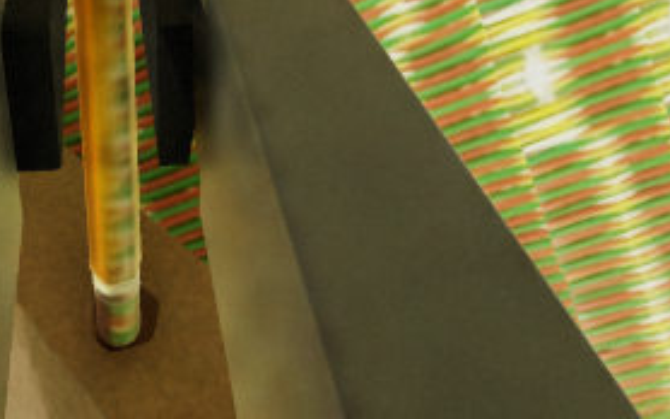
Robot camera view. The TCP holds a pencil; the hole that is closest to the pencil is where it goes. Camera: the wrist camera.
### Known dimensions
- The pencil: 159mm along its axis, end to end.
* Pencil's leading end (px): (119, 328)
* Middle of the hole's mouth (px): (121, 313)
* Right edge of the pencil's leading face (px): (140, 327)
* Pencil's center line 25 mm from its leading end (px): (113, 206)
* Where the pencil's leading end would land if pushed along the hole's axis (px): (119, 337)
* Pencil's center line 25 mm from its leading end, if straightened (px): (112, 193)
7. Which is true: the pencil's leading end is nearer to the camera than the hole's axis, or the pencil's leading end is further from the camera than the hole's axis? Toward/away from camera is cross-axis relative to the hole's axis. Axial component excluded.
Nearer
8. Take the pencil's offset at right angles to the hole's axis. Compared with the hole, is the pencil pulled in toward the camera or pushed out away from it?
Pulled in
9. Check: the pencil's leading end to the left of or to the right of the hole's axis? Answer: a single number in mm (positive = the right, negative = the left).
-0.4
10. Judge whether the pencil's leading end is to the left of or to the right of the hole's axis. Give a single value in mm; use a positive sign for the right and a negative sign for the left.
-0.4
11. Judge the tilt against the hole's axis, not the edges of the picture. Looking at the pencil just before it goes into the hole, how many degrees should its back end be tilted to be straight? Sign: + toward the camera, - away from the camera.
-6°
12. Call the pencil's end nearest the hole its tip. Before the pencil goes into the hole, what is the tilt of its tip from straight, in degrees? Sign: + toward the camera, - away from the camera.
-6°
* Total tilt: 6°
